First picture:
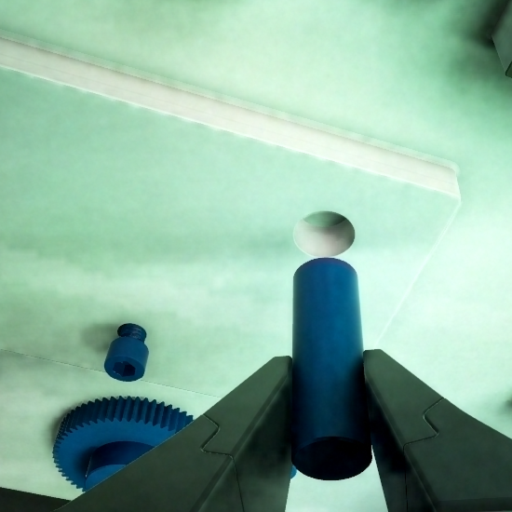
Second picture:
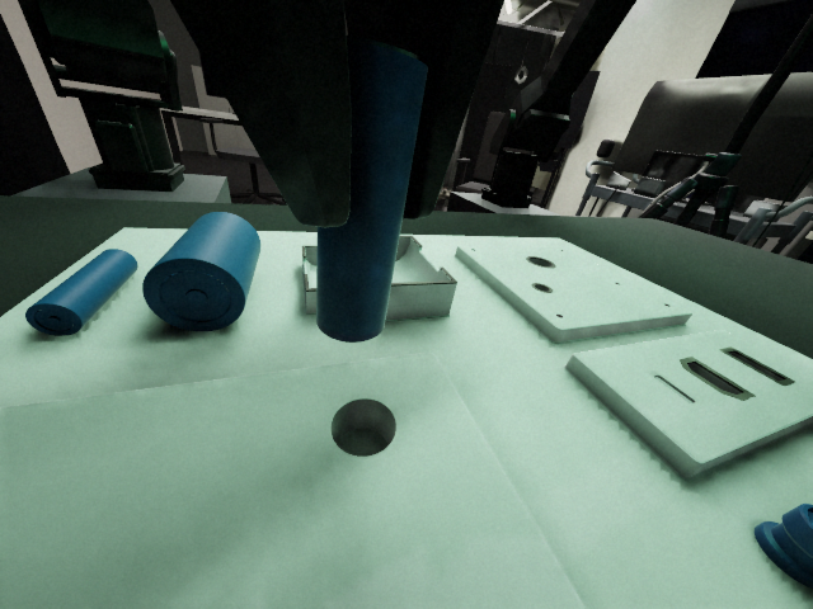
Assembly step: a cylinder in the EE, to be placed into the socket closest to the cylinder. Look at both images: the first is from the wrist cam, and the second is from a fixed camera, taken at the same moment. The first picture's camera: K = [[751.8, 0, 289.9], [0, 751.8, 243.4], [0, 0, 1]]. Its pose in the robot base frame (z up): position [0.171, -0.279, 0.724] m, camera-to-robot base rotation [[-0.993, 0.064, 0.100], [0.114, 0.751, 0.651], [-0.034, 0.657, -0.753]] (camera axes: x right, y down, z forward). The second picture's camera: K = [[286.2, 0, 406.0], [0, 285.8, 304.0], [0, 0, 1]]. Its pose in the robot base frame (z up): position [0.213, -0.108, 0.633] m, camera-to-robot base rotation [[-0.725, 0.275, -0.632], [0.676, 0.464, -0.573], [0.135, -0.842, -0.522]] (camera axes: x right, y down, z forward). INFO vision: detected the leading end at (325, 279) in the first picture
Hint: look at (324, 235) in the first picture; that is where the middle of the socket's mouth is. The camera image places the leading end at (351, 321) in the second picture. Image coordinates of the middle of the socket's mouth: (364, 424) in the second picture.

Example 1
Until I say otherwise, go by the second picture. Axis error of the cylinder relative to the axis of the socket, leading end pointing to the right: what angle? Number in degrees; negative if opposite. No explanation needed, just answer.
-2
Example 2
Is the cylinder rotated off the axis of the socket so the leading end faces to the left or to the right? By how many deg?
2° left
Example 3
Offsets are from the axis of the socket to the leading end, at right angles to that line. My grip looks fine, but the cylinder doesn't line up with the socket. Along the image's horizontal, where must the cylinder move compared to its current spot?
To the right of it.
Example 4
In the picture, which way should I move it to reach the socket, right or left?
right
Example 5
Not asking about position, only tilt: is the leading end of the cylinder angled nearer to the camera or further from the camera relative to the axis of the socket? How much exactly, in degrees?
1° further
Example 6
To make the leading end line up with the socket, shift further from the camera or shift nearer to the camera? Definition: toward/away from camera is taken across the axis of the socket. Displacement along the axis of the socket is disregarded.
Nearer
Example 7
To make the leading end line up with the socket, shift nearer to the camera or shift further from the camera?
Nearer
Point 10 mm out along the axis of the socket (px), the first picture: (324, 259)
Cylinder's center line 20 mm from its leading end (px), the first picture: (327, 343)
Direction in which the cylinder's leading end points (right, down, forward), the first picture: [0.01, -0.68, 0.73]
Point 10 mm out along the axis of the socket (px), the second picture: (366, 399)
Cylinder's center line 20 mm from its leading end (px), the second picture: (358, 241)
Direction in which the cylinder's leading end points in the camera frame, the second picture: [-0.17, 0.83, 0.53]
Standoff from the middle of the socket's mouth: 27.4 mm
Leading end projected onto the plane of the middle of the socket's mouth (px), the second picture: (347, 399)
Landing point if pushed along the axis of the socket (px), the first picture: (325, 208)
